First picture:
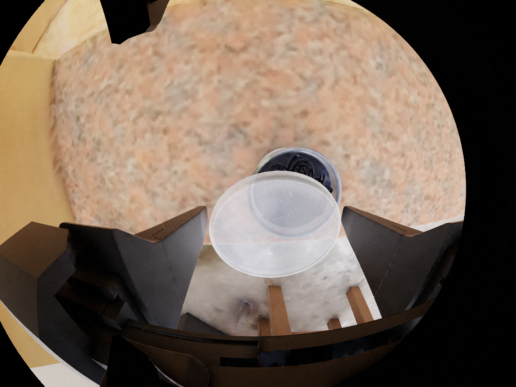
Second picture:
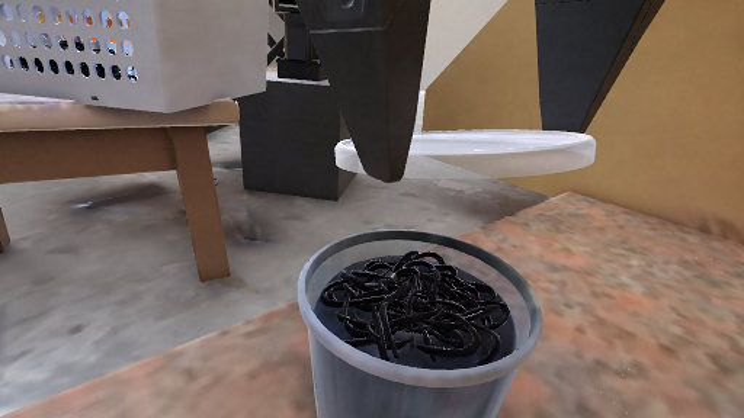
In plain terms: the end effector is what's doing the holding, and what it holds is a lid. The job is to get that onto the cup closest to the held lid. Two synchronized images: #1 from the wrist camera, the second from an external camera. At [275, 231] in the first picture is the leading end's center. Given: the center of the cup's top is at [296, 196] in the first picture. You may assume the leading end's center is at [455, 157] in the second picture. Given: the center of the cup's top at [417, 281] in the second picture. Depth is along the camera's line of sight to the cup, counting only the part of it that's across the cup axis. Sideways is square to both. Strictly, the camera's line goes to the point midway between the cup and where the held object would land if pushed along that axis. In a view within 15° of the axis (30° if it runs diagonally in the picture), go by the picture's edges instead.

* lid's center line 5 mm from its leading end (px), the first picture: [276, 236]
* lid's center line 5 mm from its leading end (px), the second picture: [456, 142]
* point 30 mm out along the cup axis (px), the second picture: [429, 198]
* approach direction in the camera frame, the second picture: [-0.07, 0.91, 0.40]
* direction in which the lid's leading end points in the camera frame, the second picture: [0.04, 0.97, 0.26]
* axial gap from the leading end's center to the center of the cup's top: 38.1 mm
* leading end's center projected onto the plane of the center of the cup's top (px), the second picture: [440, 253]
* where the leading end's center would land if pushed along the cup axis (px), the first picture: [270, 207]
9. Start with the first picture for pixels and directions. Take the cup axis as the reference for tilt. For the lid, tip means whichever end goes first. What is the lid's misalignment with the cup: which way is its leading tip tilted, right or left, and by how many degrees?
Right, 4 degrees
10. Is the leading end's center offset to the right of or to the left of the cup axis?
left
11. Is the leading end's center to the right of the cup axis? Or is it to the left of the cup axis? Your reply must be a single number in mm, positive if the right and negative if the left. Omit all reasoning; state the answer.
-22.6
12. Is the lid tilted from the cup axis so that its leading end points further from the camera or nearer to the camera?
nearer
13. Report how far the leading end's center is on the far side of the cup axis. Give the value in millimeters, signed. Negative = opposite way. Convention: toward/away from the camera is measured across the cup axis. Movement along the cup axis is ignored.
0.1
